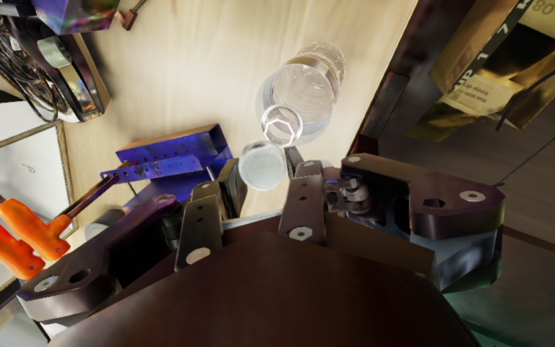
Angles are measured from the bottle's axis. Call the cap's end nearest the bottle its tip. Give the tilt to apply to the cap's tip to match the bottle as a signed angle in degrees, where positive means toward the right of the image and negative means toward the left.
+15.8°
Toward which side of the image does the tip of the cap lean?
Left
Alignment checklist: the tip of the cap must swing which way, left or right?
right
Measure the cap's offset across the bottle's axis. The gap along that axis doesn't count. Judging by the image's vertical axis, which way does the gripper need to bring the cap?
Up
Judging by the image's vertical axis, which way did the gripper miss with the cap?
Down
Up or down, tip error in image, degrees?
Down 12.2°
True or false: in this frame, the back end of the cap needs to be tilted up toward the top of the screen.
False
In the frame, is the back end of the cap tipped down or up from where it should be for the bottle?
up
